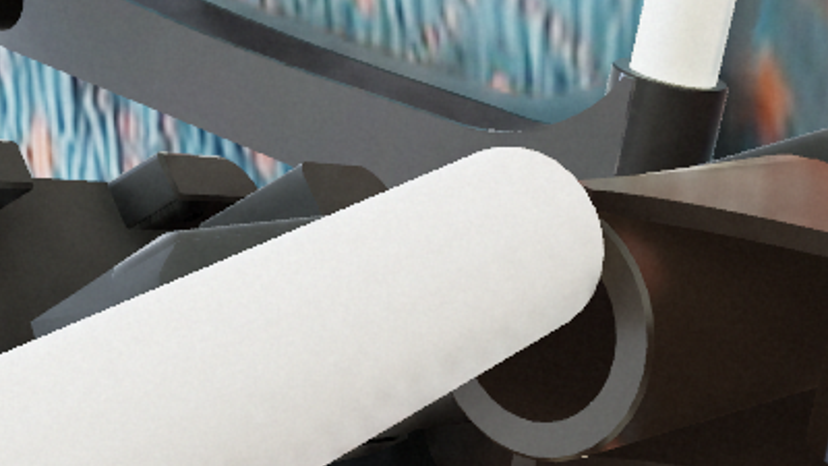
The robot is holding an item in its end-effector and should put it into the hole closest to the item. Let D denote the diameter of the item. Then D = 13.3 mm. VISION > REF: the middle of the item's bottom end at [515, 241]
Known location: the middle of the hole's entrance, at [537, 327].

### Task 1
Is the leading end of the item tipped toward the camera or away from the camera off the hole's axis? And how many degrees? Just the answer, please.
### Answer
9° away

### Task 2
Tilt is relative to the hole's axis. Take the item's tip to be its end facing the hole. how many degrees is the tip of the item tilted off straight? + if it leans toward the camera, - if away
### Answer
-9°

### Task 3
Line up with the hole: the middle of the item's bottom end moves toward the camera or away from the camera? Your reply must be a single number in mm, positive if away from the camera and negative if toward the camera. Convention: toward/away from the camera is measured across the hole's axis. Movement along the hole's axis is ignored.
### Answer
2.0

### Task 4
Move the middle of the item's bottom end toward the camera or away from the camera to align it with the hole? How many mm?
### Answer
2.0 mm away

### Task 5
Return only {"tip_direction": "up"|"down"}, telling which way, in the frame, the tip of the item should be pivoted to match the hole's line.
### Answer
{"tip_direction": "down"}

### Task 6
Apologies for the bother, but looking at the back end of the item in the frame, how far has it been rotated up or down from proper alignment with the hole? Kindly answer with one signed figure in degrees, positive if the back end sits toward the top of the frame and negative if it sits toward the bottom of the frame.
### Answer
-9°

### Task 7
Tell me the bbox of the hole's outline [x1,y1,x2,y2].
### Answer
[461, 232, 616, 422]

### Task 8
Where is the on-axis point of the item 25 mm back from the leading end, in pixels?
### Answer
[338, 330]

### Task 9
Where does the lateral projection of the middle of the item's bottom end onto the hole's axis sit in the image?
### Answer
[509, 333]

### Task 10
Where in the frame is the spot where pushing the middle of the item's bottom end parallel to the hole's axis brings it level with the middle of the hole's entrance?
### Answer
[543, 236]

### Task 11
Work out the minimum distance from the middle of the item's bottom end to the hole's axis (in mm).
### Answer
6.6
